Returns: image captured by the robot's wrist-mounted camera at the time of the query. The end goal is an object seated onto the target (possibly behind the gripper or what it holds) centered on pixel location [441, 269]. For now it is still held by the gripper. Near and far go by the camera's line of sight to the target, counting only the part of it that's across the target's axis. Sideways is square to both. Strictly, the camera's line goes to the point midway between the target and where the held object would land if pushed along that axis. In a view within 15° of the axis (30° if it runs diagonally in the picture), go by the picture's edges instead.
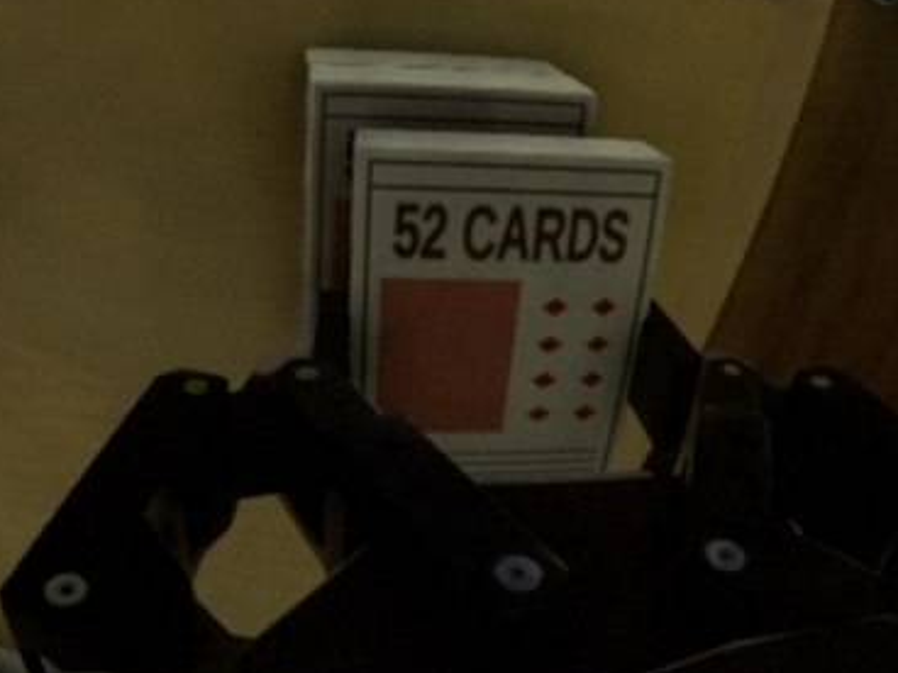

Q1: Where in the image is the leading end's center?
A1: (487, 320)

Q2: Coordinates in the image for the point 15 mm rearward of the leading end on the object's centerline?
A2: (498, 350)

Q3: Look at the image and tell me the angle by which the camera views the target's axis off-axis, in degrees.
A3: 30°

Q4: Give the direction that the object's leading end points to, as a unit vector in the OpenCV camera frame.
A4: [-0.01, -0.29, 0.96]

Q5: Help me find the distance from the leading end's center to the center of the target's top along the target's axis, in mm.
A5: 9 mm

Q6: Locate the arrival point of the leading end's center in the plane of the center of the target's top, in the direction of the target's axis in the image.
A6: (480, 301)

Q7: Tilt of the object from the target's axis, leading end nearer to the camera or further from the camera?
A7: further

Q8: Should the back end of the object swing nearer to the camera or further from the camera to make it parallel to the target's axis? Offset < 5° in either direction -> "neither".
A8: further

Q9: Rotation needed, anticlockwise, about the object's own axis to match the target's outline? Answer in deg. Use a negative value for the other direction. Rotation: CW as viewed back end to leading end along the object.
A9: -1

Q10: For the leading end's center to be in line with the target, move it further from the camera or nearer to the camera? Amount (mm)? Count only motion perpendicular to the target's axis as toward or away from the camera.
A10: nearer, 13 mm

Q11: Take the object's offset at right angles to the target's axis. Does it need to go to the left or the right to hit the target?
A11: left

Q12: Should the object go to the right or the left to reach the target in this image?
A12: The left

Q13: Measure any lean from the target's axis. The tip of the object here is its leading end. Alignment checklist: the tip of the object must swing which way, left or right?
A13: left

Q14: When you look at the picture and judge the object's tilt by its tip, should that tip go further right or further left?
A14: The tip should go further left.
